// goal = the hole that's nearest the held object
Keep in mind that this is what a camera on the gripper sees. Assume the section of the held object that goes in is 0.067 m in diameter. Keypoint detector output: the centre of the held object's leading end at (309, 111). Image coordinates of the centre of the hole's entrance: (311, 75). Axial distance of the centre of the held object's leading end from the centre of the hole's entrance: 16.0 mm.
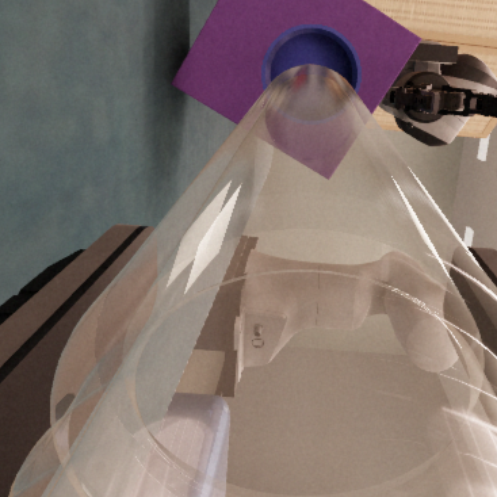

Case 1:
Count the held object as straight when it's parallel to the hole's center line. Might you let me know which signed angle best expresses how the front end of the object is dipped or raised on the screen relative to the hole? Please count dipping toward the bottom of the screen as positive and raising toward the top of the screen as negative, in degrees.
-8°

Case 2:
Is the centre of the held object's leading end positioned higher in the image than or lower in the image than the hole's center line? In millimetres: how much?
lower, 25 mm

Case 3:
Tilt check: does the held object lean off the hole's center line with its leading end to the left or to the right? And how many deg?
0 degrees
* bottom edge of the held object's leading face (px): (310, 155)
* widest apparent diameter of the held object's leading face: 95 px
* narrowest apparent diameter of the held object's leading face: 91 px
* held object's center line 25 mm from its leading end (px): (309, 122)
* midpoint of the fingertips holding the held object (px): (304, 273)
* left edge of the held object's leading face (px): (262, 111)
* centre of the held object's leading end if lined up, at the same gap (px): (311, 75)
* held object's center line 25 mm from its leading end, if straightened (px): (309, 117)
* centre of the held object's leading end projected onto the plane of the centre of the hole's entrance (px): (309, 108)
